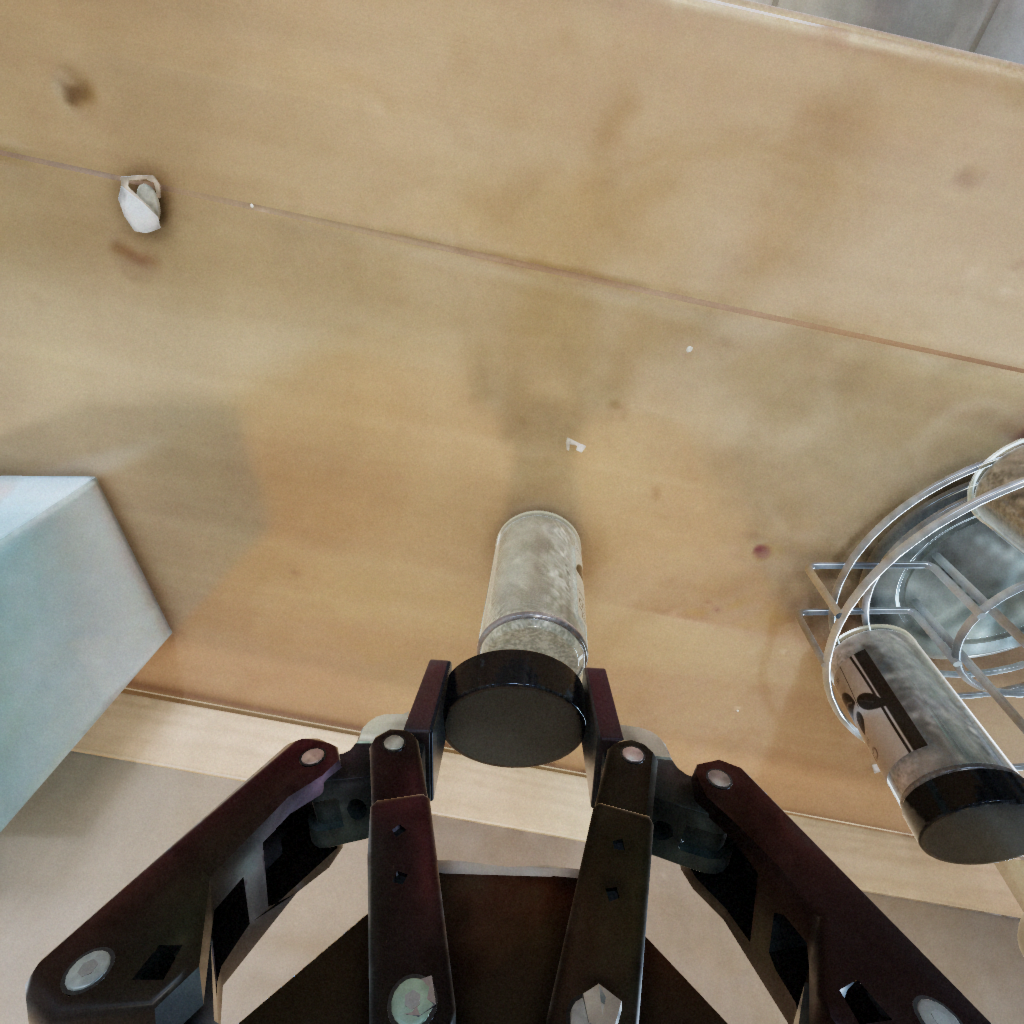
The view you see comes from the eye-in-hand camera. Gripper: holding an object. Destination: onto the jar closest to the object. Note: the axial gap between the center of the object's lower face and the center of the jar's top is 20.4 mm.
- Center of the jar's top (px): (530, 679)
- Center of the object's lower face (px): (513, 694)
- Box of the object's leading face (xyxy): [444, 648, 583, 733]
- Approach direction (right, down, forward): [0.08, -0.51, 0.85]
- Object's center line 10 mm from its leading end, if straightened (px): (511, 721)
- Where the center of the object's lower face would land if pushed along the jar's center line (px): (518, 647)
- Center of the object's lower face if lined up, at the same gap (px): (527, 727)
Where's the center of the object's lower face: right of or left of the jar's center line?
Left
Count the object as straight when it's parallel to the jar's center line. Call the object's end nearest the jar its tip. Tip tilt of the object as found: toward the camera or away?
As found, the tip is tilted 5° toward the camera.
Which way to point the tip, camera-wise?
Away from the camera.
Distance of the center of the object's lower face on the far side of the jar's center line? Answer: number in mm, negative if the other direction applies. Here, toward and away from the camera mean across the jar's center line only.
-15.7
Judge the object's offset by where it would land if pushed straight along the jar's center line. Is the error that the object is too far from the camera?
No
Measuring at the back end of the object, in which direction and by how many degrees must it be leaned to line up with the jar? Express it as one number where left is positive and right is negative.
+3°
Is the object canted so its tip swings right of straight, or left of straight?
Left
